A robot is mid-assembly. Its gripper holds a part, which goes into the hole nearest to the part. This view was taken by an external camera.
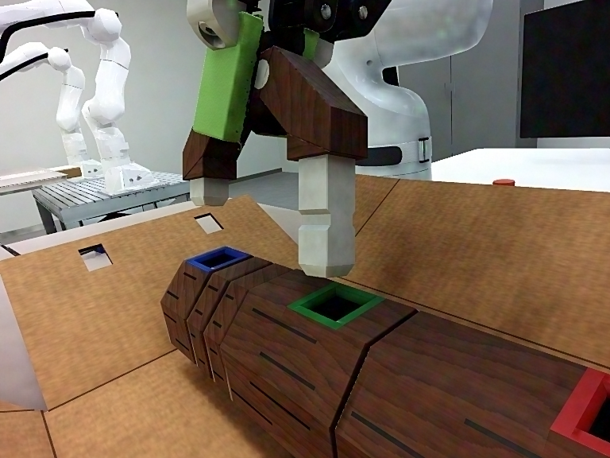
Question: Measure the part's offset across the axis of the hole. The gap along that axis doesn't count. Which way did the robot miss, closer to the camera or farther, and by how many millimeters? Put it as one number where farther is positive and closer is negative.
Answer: +1.7 mm
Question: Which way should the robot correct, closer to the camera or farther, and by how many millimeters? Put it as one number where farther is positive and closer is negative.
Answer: -1.7 mm
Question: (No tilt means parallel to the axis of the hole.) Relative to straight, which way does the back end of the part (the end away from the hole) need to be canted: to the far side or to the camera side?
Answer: Camera side
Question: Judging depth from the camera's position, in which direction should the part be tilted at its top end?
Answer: Toward the camera's position
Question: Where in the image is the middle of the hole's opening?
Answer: (335, 302)
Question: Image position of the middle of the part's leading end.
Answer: (326, 275)
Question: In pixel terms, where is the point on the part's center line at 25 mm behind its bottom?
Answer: (326, 190)
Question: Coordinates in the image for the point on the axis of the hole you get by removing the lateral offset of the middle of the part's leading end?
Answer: (332, 277)
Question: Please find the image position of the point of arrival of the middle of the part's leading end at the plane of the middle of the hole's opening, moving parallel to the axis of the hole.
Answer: (329, 300)
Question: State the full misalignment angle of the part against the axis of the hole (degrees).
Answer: 18.2°
